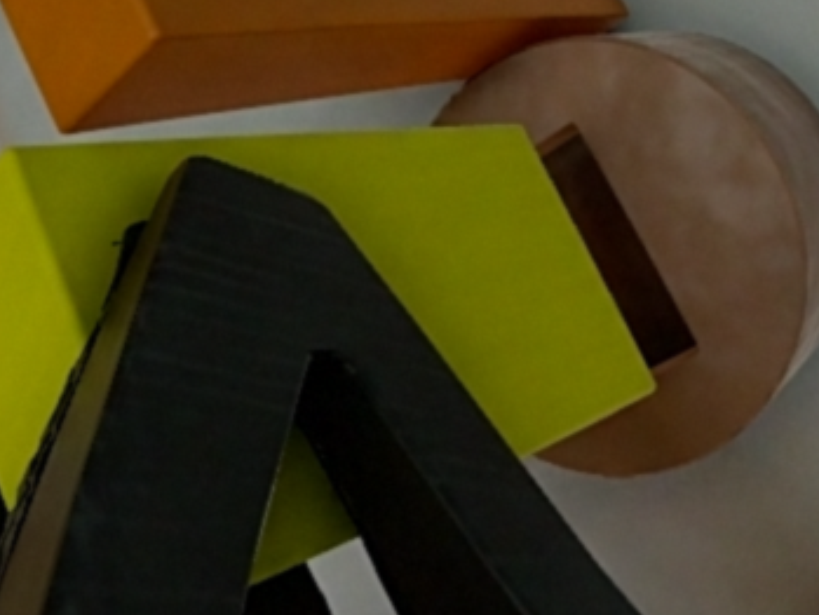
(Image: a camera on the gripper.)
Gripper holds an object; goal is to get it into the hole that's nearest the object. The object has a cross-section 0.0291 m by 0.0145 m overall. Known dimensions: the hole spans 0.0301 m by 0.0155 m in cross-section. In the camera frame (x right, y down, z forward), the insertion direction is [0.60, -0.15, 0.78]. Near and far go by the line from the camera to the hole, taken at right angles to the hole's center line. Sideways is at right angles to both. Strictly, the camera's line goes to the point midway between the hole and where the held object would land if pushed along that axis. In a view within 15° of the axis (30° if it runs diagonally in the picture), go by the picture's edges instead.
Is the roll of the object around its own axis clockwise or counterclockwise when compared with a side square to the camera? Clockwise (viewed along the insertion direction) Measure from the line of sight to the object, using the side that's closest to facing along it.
counterclockwise
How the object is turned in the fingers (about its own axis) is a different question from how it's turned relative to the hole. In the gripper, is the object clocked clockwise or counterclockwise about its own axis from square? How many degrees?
6° clockwise
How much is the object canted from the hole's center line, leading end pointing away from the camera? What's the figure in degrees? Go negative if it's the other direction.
-1
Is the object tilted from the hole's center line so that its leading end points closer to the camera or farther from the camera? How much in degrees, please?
1° closer
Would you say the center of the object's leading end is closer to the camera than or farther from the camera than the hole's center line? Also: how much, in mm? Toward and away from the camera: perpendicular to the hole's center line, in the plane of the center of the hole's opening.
4.7 mm closer
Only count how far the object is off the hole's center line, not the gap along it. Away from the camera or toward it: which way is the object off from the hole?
toward
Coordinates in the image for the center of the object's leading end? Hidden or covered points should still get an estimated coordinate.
(535, 286)
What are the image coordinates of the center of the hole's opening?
(585, 265)
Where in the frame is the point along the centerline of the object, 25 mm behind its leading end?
(381, 327)
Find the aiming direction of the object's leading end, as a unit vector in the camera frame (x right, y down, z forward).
[0.64, -0.07, 0.76]
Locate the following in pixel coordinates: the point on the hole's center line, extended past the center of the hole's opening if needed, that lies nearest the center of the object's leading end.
(501, 307)
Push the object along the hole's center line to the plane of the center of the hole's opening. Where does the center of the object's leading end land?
(617, 246)
